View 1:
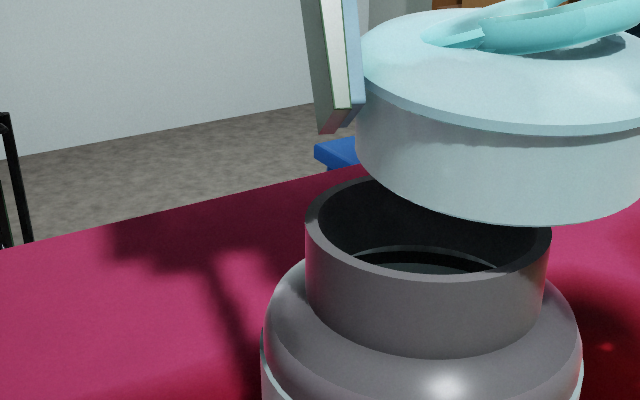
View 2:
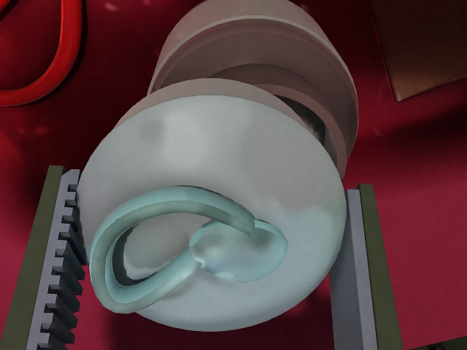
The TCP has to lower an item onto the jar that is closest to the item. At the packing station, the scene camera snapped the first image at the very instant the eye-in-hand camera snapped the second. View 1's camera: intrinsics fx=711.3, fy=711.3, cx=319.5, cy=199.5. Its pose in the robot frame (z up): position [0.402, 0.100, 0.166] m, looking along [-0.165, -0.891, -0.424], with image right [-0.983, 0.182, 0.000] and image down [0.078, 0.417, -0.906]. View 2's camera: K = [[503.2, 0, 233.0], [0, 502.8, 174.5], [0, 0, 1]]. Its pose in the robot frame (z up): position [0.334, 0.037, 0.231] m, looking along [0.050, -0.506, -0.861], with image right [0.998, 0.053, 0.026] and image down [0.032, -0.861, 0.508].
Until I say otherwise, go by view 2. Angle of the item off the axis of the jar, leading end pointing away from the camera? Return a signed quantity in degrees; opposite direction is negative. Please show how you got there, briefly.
If it were straight, the item would be seen about 32° from end-on
It's seen about 26° from end-on
Its rear end leans 32 - 26 = 6° closer to the camera, so its leading end points farther from the camera
Final answer: 6
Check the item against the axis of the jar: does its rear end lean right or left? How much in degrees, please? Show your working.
Leading end at [212, 187]
30 mm back along its center line: [211, 244]
If it were straight, that would be at [210, 254]
The difference has a component of 1.8 px right
At about 4.27 px/mm, that's 1.8 / 4.27 = 0.4 mm
Its rear end leans asin(0.4 / 30) = 1° that way, so its leading end points left
Final answer: right, 1°
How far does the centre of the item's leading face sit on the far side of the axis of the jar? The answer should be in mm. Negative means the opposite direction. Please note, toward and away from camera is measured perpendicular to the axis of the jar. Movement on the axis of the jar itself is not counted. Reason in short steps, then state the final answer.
View 2: leading end at [212, 187], jar at [257, 168]
View 1: leading end at [496, 152], jar at [425, 218]
Let g be the gap along the axis, d the offset away from view 2's camera, and s the offset to the right in view 2
s ≈ -14.1 mm
In view 2 it looks 3.5 mm out along the axis: 0.5 g + 0.86 d + 0.08 s = 3.5
In view 1 it looks 15.9 mm out along the axis: 0.9 g + 0.4 d - 0.19 s = 15.9
Solving: g = 16.6 mm, d = -4.3 mm
Final answer: -4.3
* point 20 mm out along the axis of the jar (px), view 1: [431, 138]
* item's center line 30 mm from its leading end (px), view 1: [517, 20]
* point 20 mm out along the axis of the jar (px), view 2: [262, 203]
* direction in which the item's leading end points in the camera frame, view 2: [-0.03, -0.42, 0.91]
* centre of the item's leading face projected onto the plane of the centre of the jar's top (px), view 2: [212, 159]
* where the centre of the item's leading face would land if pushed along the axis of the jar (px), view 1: [489, 218]
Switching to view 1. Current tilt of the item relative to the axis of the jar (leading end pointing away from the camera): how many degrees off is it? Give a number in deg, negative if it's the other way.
5
